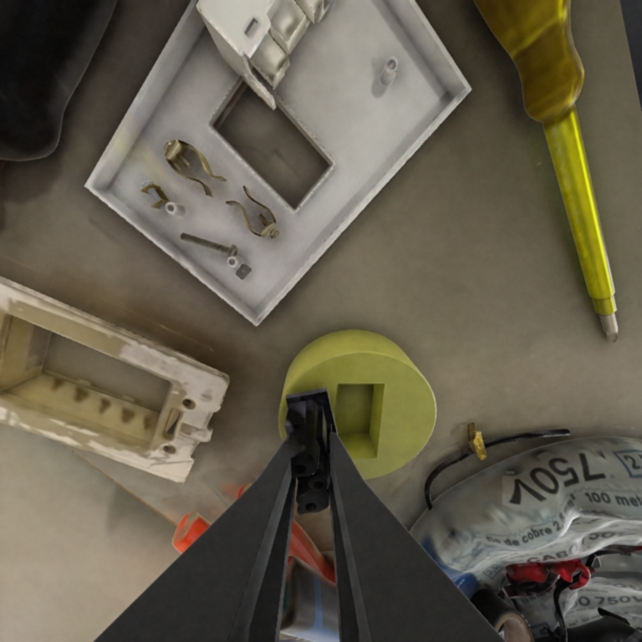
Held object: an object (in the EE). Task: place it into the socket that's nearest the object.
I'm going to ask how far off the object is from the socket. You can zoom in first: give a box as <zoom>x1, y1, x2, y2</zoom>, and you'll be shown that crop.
<zoom>170, 310, 410, 550</zoom>
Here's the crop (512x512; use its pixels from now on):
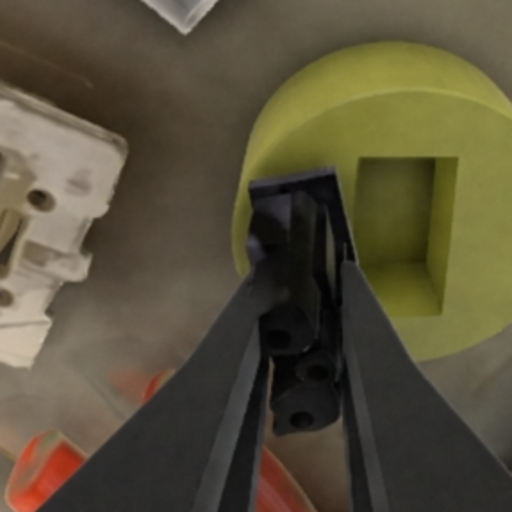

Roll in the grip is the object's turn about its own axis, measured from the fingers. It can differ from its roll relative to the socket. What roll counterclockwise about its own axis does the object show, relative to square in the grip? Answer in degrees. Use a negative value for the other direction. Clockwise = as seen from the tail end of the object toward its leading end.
11.6

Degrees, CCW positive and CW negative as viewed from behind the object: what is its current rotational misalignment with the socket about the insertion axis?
11.9°

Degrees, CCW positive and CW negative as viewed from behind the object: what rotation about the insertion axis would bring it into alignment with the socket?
-11.9°

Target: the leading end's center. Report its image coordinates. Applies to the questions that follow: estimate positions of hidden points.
(311, 249)

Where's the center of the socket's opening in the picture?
(401, 241)

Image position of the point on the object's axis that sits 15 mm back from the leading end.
(311, 309)

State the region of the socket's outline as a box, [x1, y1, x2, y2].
[349, 156, 460, 317]

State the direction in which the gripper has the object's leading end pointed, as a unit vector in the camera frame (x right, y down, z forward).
[-0.03, -0.33, 0.94]

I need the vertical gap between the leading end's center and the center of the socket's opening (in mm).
1.1 mm

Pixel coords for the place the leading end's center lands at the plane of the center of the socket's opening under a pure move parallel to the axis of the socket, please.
(311, 245)

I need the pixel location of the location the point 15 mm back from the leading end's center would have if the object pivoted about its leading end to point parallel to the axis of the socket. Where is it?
(311, 308)

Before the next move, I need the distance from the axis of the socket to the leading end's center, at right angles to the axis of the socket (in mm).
19.8 mm
